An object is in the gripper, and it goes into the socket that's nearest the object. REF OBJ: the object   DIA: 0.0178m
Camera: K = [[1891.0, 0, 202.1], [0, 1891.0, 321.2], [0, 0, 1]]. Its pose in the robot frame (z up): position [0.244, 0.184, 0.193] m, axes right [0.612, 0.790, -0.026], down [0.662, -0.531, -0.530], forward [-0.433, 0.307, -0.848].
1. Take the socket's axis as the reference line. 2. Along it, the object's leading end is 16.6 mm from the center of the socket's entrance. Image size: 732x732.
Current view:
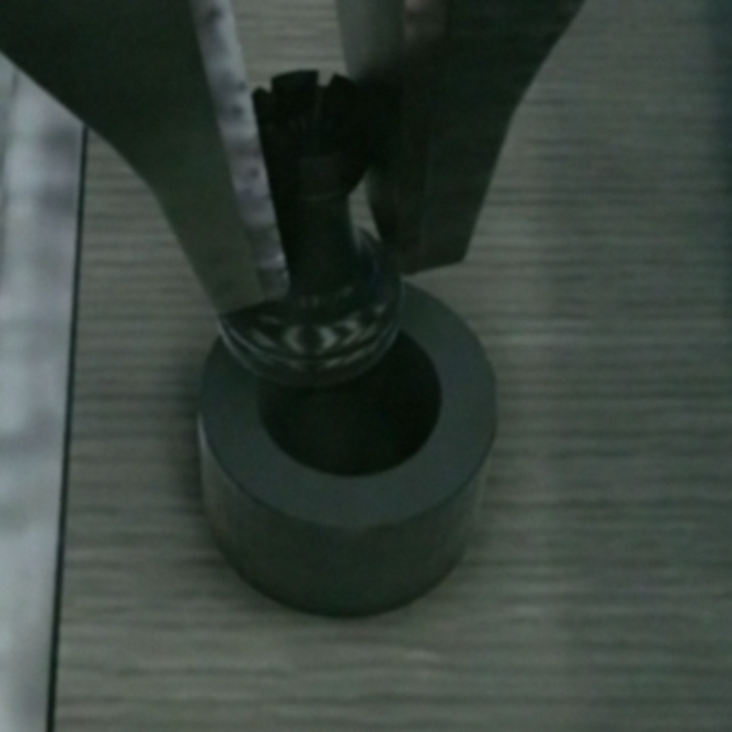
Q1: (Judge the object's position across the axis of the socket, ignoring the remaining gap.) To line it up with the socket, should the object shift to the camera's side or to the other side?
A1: the other side

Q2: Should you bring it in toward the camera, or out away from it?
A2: Out away from it

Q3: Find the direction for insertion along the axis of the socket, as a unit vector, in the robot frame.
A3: [0.00, 0.00, -1.00]

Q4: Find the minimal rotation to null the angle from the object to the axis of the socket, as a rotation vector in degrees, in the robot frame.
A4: [4, 7, 0]
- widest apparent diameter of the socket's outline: 186 px
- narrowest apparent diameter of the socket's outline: 160 px
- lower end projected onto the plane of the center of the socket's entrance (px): (305,403)
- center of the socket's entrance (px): (348,393)

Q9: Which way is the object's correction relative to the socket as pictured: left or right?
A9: Right

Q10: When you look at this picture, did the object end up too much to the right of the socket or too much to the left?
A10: left
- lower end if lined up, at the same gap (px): (355,307)
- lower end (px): (308,318)

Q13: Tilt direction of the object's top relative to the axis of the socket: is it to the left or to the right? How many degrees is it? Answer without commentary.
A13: 1.6° left
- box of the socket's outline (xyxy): [255, 315, 441, 476]
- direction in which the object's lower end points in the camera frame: [0.04, 0.64, 0.76]

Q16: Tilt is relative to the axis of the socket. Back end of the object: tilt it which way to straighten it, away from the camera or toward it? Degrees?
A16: Toward the camera, 8.0°

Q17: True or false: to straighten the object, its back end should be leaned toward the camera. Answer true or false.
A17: true

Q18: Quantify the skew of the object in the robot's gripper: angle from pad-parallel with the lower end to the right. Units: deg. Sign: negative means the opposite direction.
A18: -6.3
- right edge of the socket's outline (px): (441,399)
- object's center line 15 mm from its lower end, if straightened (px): (312,229)
